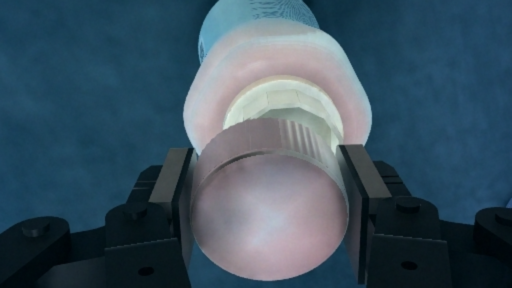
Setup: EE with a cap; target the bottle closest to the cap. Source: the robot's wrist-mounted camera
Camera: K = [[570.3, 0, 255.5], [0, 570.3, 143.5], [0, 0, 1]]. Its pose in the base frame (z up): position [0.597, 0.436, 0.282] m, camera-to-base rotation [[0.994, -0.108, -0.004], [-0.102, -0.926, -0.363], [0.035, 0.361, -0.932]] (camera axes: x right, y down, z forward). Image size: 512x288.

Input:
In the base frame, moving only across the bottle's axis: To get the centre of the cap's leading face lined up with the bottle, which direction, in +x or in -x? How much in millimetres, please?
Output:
7.1 mm +x
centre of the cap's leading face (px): (266, 182)
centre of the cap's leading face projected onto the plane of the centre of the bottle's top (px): (263, 161)
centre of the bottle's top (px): (287, 157)
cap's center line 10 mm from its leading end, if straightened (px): (268, 199)
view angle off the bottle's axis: 23°
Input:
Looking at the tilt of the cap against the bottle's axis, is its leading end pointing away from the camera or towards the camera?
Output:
towards
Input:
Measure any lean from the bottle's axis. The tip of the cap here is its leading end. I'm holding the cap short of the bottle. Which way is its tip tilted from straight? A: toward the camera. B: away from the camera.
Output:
A
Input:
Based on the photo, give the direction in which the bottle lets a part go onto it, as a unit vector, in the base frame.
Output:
[0.00, 0.00, -1.00]
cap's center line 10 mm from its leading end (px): (268, 203)
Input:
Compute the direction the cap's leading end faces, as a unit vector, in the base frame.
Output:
[0.03, 0.13, -0.99]
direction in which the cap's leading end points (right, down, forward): [-0.02, -0.48, 0.88]
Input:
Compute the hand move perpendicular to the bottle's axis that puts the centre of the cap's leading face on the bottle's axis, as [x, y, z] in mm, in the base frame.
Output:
[7.1, 0.5, 0.0]
